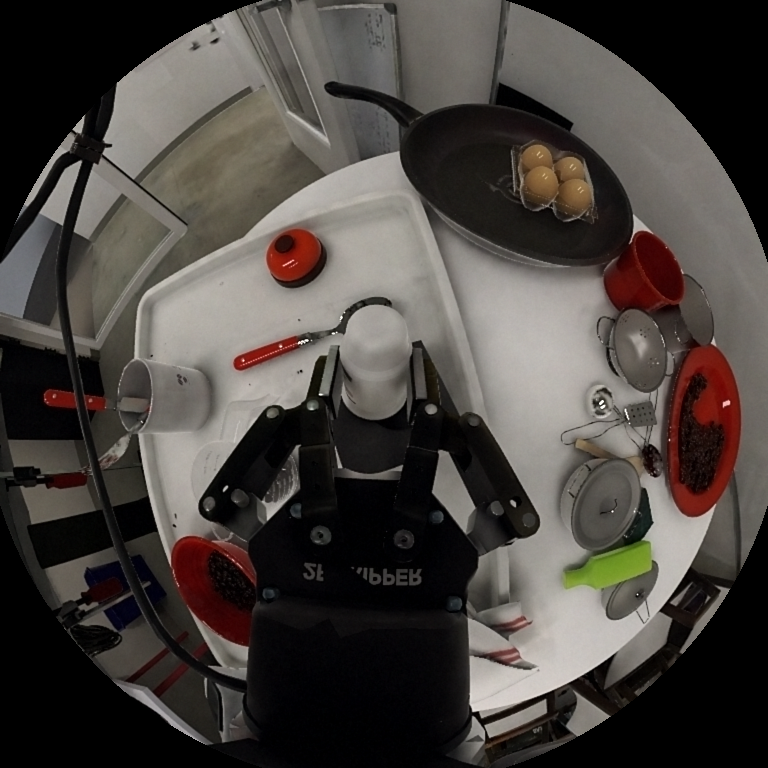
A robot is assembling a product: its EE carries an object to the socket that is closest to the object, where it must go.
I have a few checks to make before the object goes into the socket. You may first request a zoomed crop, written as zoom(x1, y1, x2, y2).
zoom(290, 300, 470, 480)
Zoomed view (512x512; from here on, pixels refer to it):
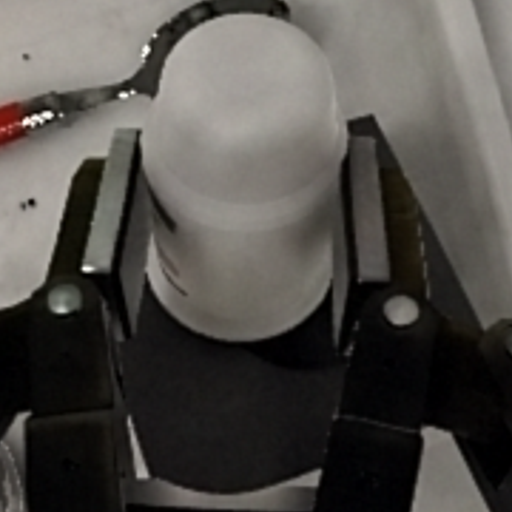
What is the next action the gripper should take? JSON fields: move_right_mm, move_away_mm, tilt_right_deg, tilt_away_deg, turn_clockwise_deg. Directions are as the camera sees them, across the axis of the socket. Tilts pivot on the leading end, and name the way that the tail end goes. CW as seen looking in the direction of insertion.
{"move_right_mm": 16.5, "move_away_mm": -4.1, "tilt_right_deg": 0, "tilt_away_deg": -1, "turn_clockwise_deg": 0}
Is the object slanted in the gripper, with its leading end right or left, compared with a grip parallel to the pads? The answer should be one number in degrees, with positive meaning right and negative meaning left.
-1
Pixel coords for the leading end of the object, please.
(240, 250)
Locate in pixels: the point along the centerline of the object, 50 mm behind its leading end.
(244, 132)
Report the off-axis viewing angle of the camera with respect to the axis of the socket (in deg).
24°
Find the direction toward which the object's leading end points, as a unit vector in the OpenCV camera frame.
[-0.05, 0.45, 0.89]
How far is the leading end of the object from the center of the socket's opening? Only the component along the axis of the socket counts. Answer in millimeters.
3 mm
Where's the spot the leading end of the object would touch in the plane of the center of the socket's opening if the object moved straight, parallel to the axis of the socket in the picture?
(240, 255)
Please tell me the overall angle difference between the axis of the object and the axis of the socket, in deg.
1°
